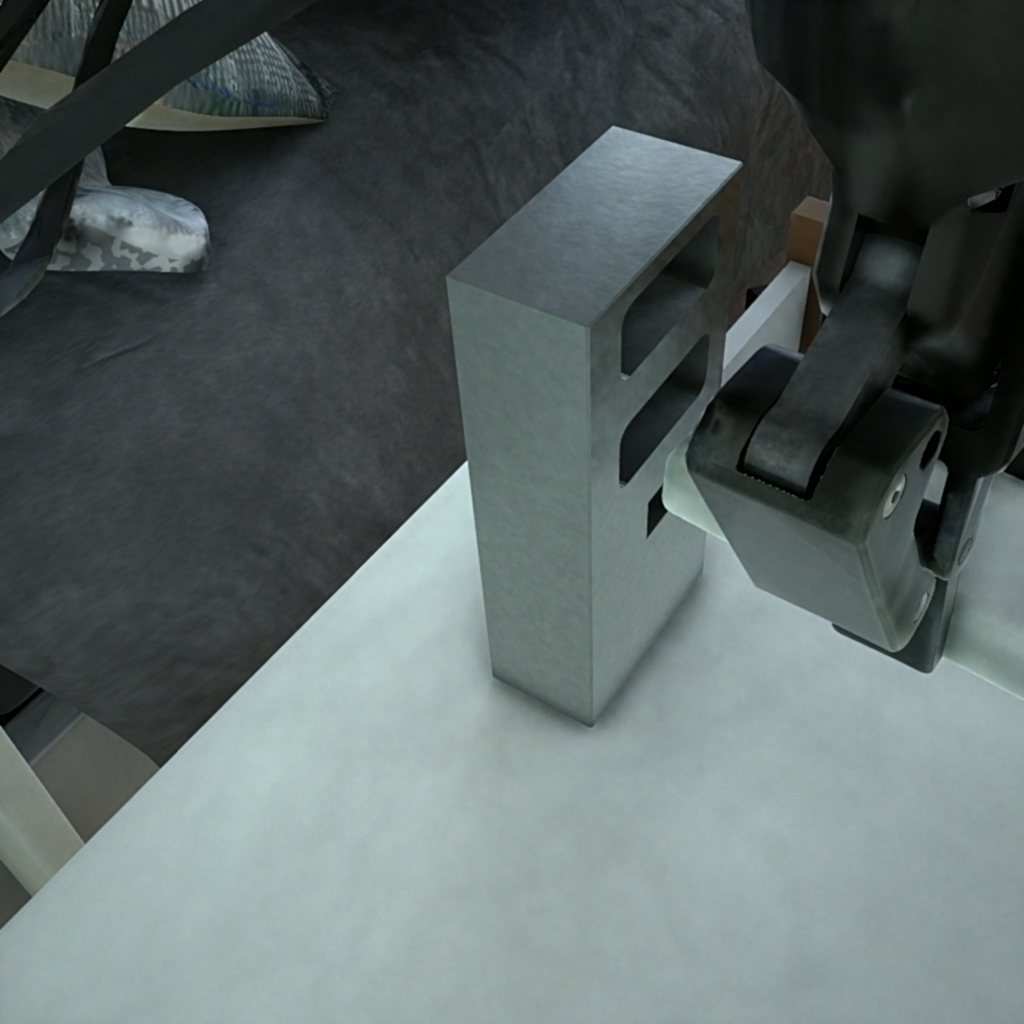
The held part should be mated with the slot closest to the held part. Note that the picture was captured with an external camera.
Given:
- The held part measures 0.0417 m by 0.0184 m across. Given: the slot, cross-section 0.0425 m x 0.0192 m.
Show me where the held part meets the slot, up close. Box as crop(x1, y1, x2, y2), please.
crop(464, 200, 1024, 760)
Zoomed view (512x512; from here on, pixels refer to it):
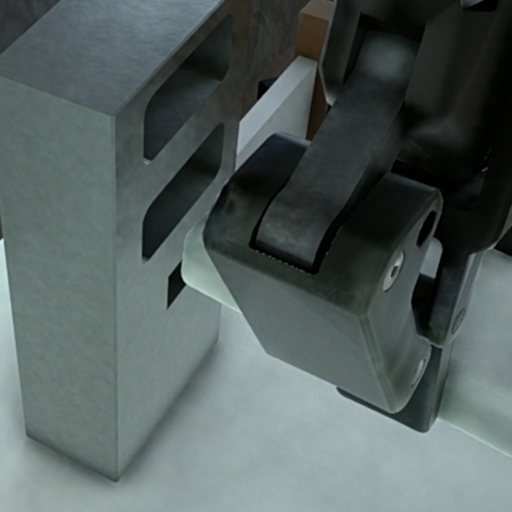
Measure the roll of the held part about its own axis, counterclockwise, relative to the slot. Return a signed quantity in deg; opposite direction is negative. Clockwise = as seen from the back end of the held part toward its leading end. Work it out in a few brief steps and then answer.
Across its leading end, its midline runs from (178, 257) to (262, 168)
Matched to the slot, that would run from (178, 258) to (263, 167)
So it's rolled about 1° clockwise
Final answer: -1
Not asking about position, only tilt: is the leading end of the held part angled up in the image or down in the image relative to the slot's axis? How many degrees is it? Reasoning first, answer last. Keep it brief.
Leading end at (222, 211)
50 mm back along its center line: (407, 302)
If it were straight, that would be at (416, 286)
The difference has a component of 18.0 px down in the image
At about 4.35 px/mm, that's 18.0 / 4.35 = 4.1 mm
Its back end leans asin(4.1 / 50) = 5° that way, so its leading end points up in the image
Final answer: up, 5°
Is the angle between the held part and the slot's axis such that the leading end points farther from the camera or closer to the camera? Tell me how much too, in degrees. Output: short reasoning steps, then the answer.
If it were straight, the held part would be seen about 73° from end-on
It's seen about 72° from end-on
Its back end leans 73 - 72 = 1° closer to the camera, so its leading end points farther from the camera
Final answer: farther, 1°
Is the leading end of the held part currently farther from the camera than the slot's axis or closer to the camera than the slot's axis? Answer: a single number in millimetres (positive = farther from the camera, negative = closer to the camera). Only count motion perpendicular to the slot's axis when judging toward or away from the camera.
1.2
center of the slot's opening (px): (184, 191)
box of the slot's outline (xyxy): [141, 115, 225, 269]
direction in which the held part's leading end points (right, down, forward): [-0.79, -0.45, 0.42]
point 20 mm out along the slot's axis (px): (256, 218)
